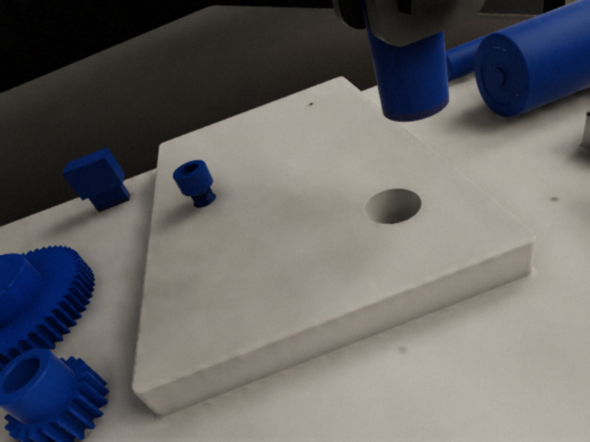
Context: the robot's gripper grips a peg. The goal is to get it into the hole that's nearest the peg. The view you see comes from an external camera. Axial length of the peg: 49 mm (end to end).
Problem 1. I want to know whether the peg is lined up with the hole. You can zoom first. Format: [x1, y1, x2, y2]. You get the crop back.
[290, 20, 550, 280]
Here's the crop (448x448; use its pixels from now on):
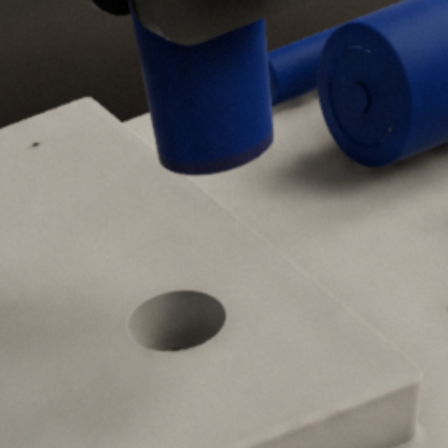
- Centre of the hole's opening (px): (175, 319)
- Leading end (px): (215, 149)
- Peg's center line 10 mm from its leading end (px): (206, 82)
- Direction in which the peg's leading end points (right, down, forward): [0.30, 0.75, 0.58]
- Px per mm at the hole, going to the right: 5.8
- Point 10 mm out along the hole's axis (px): (167, 272)
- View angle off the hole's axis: 52°
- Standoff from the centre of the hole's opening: 30.1 mm
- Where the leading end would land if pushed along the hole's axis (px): (232, 310)
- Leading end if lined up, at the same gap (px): (148, 163)
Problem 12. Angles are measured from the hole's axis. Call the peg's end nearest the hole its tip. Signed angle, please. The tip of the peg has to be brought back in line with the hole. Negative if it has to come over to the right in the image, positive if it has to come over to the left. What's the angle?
2°
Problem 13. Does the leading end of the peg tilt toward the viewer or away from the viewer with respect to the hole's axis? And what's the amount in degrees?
0°
